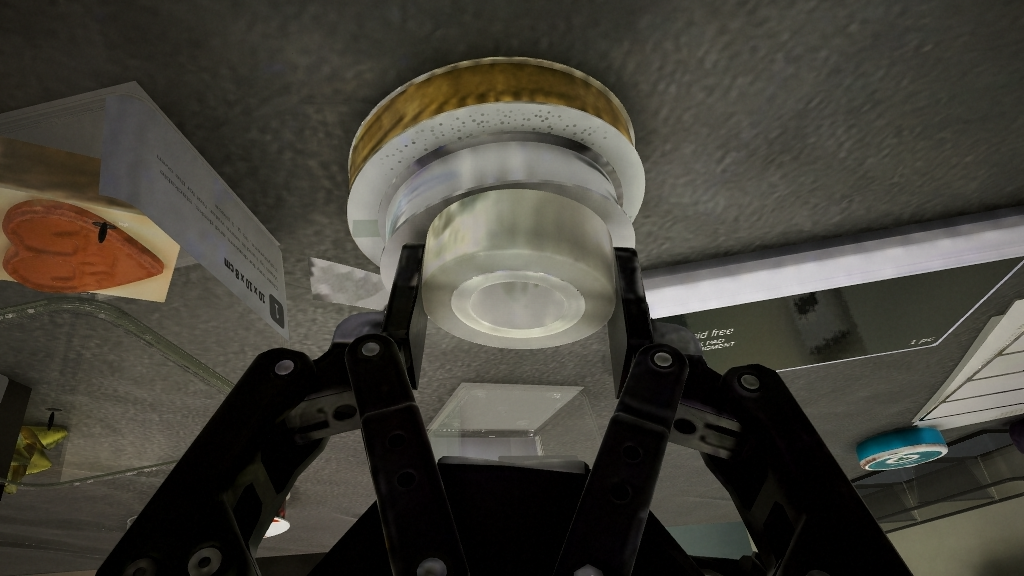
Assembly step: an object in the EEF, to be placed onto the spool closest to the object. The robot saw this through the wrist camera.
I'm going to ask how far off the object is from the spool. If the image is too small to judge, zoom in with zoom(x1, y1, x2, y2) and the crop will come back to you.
zoom(270, 0, 840, 570)
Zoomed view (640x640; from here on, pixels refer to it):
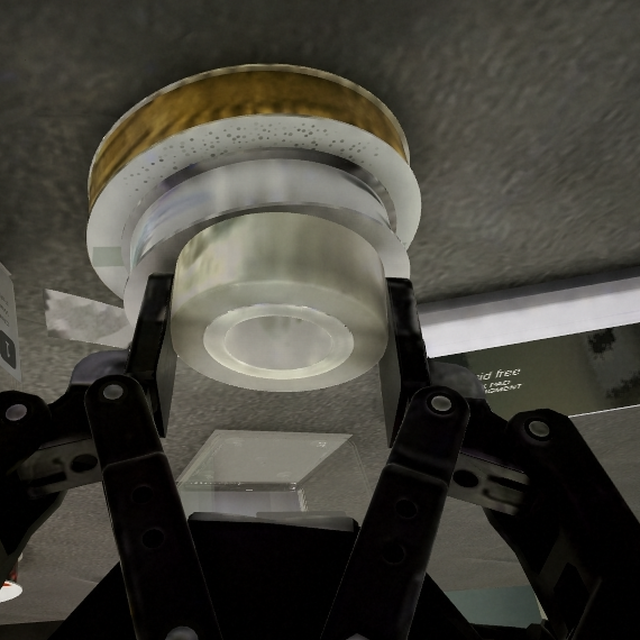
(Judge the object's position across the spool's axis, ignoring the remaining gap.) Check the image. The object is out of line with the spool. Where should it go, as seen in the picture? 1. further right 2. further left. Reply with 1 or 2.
2
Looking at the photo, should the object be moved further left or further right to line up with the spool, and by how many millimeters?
Further left, 2.7 mm
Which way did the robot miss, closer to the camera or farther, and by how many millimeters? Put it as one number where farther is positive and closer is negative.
-21.7 mm
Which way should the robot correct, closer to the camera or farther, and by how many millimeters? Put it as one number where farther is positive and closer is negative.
+21.7 mm
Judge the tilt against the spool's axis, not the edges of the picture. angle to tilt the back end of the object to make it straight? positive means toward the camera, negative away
-2°
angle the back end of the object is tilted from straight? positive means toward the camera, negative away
+2°
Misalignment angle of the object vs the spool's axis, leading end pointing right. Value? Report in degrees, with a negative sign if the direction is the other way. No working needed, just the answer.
9
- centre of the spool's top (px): x=268, y=298
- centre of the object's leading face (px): x=276, y=278
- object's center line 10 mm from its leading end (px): x=274, y=311
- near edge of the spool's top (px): x=254, y=208
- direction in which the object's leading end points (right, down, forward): [0.03, -0.85, 0.52]
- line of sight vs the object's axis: 55 degrees
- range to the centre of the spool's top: 21.2 cm
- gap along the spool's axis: 7.8 mm
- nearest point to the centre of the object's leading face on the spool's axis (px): x=272, y=322
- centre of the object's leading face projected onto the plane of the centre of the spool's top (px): x=272, y=253
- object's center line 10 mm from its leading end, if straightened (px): x=281, y=311
